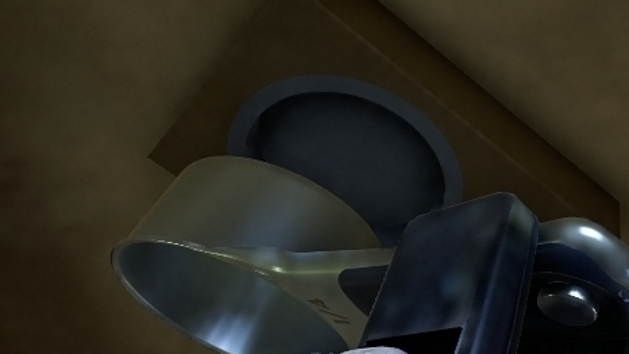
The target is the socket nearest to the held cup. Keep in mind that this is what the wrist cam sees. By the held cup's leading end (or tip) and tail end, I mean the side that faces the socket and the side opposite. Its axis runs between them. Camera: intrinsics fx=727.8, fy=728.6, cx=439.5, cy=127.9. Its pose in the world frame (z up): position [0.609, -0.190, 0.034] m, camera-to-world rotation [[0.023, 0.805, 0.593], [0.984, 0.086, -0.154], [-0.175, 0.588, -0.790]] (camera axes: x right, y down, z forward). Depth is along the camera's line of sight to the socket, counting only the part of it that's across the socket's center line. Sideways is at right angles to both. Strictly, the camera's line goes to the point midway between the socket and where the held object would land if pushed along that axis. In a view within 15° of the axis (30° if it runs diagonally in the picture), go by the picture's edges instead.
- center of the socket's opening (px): (343, 177)
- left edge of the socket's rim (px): (247, 134)
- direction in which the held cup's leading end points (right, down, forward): [0.31, -0.73, 0.61]
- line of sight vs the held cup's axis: 65°
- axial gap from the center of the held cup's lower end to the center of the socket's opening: 27.1 mm
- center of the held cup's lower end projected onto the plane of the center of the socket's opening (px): (319, 155)
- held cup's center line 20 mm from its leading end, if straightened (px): (253, 287)
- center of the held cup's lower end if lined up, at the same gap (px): (312, 248)
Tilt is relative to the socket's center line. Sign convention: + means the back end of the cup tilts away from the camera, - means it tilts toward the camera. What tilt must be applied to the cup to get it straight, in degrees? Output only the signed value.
-15
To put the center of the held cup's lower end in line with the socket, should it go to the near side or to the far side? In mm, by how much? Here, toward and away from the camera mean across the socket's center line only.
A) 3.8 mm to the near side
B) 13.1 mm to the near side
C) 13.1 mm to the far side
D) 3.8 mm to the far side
D
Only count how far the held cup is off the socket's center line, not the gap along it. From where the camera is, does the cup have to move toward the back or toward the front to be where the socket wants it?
back
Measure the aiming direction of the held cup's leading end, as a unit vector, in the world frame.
[-0.22, 0.15, -0.96]
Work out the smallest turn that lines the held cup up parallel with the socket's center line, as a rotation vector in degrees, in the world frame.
[-9, -13, 0]
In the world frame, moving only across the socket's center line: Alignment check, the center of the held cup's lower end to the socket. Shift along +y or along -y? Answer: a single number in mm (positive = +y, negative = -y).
6.2
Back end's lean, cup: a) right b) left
b
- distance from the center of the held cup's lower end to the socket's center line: 9.4 mm
